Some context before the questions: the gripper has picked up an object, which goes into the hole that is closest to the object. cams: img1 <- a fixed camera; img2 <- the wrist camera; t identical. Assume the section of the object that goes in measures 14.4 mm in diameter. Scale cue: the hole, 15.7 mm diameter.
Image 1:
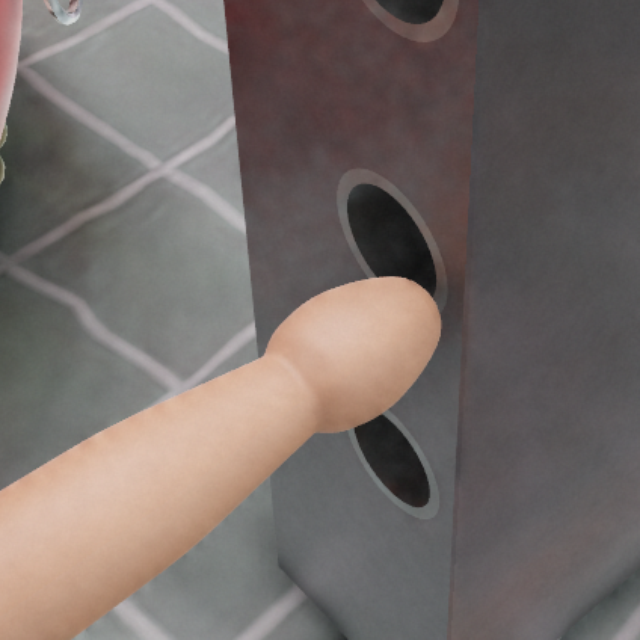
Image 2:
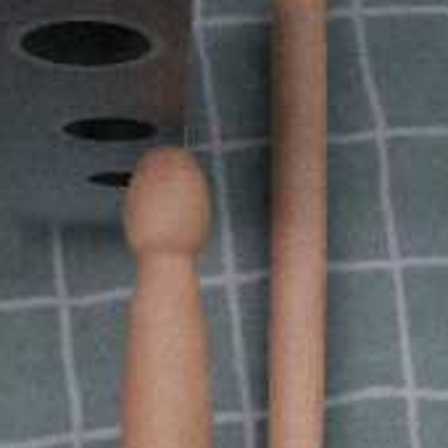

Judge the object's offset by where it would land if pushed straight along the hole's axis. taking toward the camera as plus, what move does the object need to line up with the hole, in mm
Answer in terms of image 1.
-6 mm
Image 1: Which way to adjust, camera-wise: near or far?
Far.
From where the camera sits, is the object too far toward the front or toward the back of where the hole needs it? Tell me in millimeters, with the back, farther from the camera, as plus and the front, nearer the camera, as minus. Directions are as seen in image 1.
-6 mm
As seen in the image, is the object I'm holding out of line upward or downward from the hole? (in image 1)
downward
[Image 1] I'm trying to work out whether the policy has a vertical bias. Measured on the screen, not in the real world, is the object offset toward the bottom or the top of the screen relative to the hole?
Bottom
